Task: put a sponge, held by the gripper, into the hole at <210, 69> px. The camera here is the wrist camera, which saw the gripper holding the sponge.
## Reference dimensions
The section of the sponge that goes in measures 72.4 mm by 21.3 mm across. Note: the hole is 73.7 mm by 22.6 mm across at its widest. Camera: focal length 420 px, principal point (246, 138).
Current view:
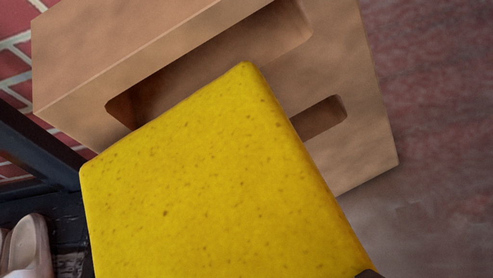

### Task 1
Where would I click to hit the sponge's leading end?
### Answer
(173, 124)
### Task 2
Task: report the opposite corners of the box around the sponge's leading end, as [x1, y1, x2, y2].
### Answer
[76, 54, 267, 184]
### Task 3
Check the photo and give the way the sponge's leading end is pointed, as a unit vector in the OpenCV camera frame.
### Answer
[-0.36, -0.73, 0.58]
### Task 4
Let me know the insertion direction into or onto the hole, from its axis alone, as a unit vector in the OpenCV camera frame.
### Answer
[-0.31, -0.76, 0.58]
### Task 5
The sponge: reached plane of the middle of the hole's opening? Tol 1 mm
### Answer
No
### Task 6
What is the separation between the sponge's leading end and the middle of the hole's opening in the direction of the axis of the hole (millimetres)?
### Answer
5 mm
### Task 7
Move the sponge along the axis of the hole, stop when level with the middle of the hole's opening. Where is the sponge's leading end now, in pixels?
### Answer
(171, 114)
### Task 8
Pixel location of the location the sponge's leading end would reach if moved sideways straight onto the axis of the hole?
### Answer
(213, 79)
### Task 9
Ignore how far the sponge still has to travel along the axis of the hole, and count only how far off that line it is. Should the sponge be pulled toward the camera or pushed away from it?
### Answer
pulled
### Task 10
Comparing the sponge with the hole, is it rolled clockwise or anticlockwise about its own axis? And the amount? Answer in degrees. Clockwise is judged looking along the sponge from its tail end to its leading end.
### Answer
Anticlockwise, 1°
